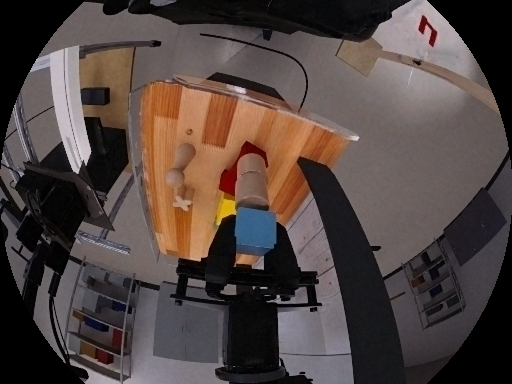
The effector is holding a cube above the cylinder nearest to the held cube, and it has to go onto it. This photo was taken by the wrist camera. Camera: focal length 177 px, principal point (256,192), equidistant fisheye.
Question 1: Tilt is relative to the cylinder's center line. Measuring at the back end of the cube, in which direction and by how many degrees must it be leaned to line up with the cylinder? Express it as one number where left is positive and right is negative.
-7°
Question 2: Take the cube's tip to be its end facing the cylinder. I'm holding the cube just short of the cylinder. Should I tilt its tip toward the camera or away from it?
Away from the camera.
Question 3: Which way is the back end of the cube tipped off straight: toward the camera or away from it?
The back end is tipped away from the camera.
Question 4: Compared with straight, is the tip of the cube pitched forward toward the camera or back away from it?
The tip is pitched forward toward the camera.
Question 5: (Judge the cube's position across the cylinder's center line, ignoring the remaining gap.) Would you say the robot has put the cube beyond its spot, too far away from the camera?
Yes
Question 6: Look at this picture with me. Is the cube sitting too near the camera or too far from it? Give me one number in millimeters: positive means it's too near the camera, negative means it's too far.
-5.4 mm
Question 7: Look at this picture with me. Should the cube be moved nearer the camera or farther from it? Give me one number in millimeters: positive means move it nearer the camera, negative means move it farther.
+5.4 mm
